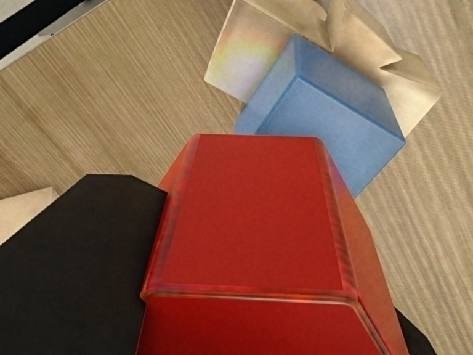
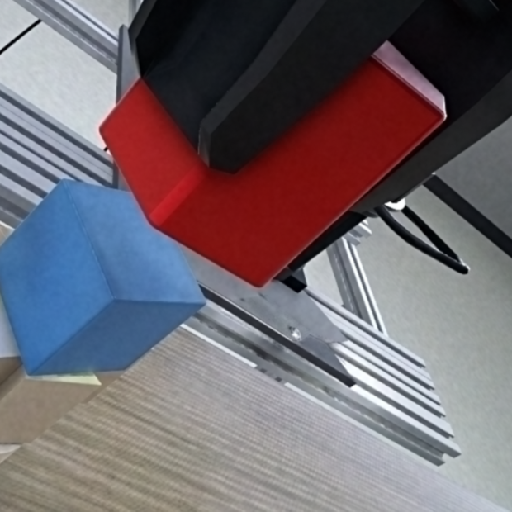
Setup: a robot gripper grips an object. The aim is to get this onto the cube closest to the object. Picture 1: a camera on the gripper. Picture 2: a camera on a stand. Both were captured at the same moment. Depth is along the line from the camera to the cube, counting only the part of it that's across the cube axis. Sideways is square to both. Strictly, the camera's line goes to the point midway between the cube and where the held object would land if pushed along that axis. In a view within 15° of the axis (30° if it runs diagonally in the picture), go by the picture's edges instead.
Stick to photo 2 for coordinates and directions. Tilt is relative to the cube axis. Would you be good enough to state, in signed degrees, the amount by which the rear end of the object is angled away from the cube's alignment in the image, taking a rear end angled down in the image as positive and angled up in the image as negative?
-4°
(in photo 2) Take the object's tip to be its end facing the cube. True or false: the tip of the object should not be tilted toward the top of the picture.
False
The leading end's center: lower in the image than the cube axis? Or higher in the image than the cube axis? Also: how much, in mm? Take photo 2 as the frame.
Lower, 1 mm
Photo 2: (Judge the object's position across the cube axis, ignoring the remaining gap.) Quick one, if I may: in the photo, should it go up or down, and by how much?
Up, 1 mm
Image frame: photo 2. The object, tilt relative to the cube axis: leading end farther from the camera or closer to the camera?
Closer
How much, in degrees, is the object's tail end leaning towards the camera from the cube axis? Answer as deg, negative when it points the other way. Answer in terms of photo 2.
-2
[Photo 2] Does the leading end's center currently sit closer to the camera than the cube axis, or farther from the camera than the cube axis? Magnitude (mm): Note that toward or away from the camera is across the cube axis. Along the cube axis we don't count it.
Closer, 13 mm
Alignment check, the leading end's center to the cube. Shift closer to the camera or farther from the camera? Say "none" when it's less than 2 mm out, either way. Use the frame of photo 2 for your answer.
Farther
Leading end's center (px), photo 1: [252, 225]
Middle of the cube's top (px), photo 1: [312, 160]
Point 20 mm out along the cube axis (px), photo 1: [317, 212]
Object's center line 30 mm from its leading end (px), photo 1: [248, 346]
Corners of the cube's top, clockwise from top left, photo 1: [296, 73], [409, 142], [326, 231], [223, 176]
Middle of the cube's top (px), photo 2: [137, 241]
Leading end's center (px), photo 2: [195, 193]
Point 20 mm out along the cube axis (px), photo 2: [199, 183]
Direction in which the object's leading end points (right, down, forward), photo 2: [-0.61, 0.67, 0.42]
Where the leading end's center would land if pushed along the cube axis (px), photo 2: [116, 266]
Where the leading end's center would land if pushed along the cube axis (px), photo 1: [258, 161]
